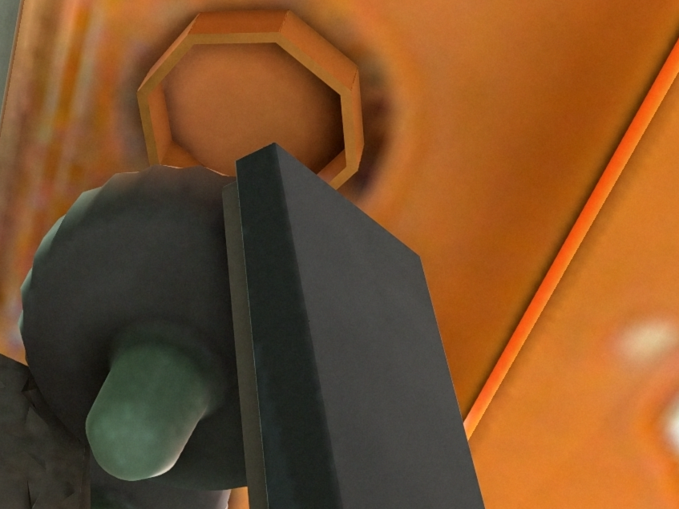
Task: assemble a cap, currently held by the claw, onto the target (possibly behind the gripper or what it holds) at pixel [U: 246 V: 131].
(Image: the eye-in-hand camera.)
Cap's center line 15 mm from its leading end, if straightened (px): (163, 404)
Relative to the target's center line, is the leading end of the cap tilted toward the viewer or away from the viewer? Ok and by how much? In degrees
4° away
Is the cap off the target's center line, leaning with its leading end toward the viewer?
No
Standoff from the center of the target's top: 35.2 mm
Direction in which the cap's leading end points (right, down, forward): [0.30, -0.45, 0.84]
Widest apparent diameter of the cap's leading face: 335 px
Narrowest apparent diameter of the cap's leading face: 266 px
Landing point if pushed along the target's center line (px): (263, 142)
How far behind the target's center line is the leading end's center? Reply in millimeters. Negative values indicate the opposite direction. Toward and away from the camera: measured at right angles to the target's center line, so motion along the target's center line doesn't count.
0.6
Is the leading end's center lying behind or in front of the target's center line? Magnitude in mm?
0.6 mm behind
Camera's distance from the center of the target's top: 15.9 cm
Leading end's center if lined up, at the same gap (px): (178, 296)
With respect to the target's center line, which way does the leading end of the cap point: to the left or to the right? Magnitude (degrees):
4° right
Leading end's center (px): (200, 309)
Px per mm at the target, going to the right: 7.7
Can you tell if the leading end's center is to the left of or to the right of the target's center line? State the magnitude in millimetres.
2.6 mm right
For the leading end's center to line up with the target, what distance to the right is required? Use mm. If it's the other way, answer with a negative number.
-2.6
